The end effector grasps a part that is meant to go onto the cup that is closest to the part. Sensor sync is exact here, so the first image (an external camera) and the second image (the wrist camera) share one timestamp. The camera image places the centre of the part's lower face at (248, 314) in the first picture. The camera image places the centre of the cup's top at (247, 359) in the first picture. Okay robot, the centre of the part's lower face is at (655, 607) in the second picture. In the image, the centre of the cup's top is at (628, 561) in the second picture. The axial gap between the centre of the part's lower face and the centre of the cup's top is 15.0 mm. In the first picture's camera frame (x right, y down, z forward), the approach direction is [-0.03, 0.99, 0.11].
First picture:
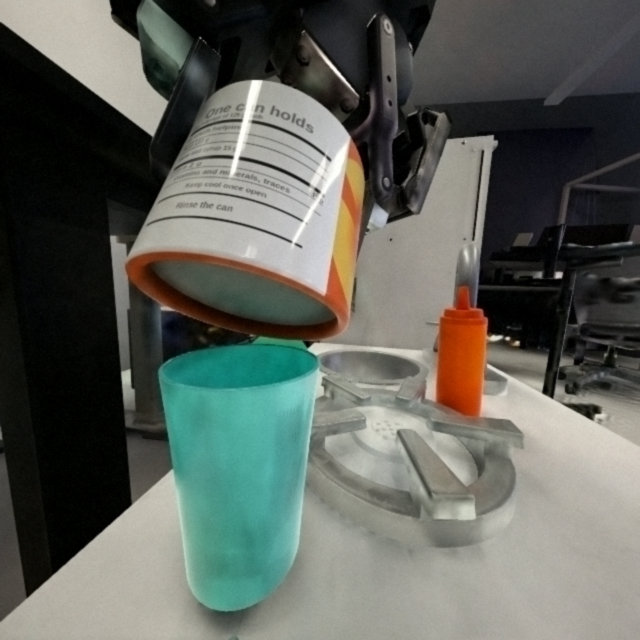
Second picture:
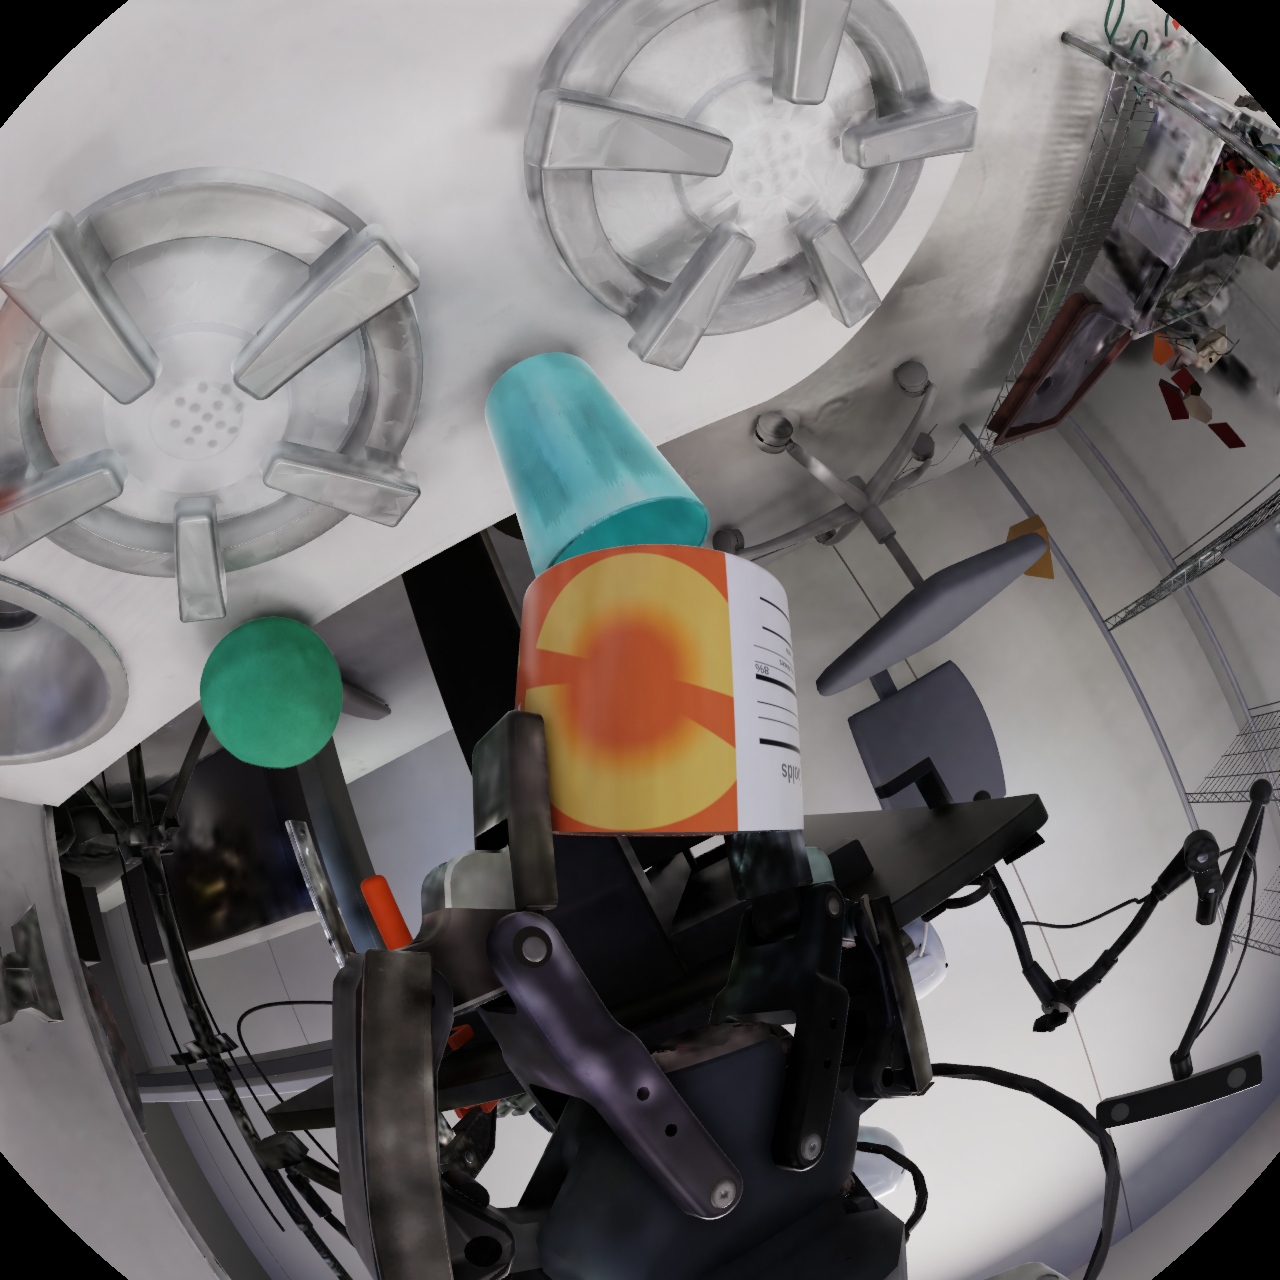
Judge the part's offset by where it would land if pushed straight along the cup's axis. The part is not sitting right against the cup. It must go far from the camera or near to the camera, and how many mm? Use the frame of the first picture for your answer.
Far from the camera, by 1 mm.

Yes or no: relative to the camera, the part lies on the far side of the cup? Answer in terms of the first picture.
No

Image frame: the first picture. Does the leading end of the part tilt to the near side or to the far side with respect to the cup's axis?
Near side

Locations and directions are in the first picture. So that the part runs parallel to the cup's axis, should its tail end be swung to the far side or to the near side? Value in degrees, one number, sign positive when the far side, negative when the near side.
-22
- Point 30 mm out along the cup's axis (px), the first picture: (247, 267)
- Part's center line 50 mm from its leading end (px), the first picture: (280, 197)
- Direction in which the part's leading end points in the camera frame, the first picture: [-0.15, 0.94, -0.32]
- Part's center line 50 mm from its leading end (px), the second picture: (656, 813)
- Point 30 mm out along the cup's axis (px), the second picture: (681, 660)
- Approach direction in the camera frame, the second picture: [-0.43, -0.84, 0.34]
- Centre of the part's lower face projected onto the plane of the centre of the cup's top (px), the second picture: (629, 560)
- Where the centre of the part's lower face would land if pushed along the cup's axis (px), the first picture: (248, 359)
